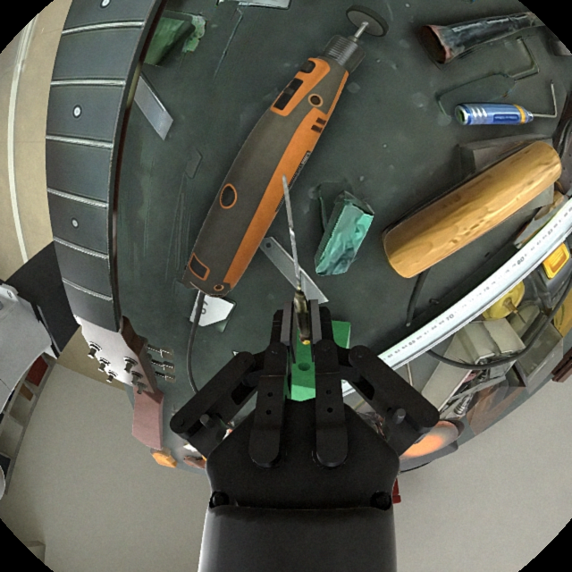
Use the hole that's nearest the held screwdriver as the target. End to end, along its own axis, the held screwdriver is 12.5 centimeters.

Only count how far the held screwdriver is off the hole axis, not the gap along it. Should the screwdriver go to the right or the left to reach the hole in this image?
The left
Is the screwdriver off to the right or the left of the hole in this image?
The right
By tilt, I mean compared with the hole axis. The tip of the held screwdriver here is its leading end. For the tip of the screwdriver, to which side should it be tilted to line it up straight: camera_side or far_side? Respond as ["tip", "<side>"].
["tip", "camera_side"]
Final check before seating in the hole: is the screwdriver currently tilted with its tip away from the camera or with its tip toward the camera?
It is tilted with its tip 4.3° away from the camera.
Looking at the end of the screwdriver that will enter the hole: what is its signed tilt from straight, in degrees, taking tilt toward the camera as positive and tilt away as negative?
-4.3°
